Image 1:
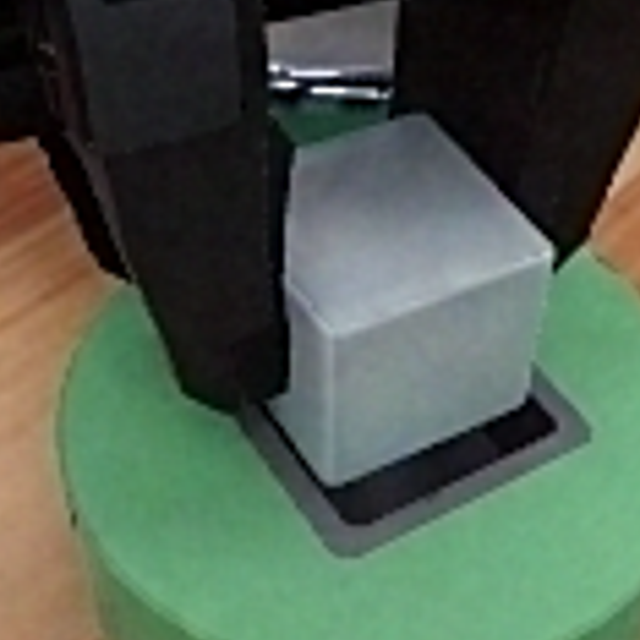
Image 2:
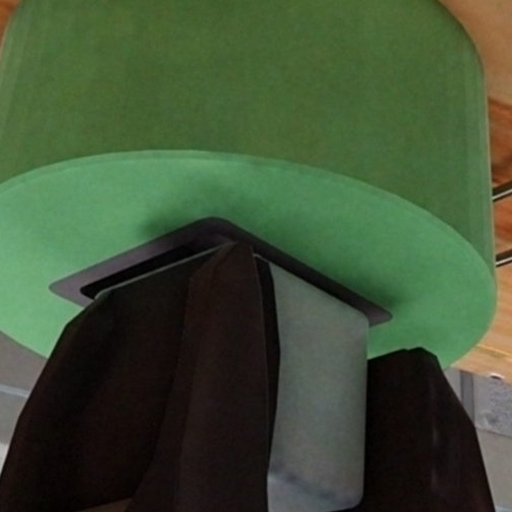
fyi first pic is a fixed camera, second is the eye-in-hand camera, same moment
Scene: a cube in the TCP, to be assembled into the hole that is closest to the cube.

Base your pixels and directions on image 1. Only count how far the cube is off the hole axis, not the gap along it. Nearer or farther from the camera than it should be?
farther
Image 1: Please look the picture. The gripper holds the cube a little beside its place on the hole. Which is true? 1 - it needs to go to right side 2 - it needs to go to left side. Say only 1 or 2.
1
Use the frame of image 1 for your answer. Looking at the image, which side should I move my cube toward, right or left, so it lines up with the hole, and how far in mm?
Right, 2.5 mm
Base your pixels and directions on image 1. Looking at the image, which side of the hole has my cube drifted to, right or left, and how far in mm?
Left, 2.5 mm
